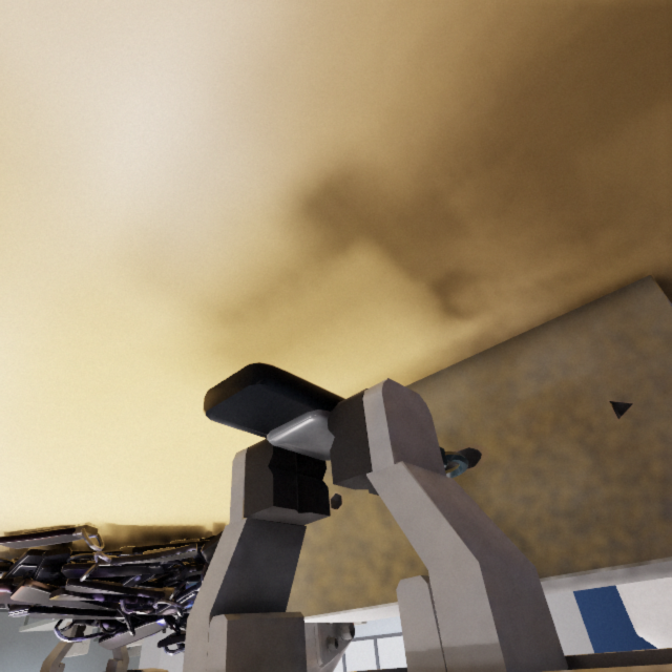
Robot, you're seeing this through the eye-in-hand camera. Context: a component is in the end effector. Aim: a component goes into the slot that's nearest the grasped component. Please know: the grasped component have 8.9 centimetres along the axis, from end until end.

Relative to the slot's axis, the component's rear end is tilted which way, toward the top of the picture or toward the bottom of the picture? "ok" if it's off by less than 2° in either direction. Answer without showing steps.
ok

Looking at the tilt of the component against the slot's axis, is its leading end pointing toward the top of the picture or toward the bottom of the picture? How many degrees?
up, 1°

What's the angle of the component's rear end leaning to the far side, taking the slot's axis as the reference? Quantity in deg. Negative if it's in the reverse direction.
-1

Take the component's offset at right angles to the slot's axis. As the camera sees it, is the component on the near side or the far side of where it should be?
the near side

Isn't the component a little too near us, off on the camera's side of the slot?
Yes

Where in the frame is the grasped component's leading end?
(451, 475)

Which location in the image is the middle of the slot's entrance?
(453, 463)

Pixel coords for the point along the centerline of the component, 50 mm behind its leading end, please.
(356, 438)

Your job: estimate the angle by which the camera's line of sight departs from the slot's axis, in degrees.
30°

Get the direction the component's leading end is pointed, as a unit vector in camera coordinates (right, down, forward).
[0.65, 0.39, 0.65]

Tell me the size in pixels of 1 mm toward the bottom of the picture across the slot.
2.9

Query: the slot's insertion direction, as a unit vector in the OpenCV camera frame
[0.65, 0.41, 0.64]

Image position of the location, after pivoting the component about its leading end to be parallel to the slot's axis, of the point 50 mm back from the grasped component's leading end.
(354, 433)

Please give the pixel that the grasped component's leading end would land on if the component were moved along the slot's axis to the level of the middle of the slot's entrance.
(467, 482)
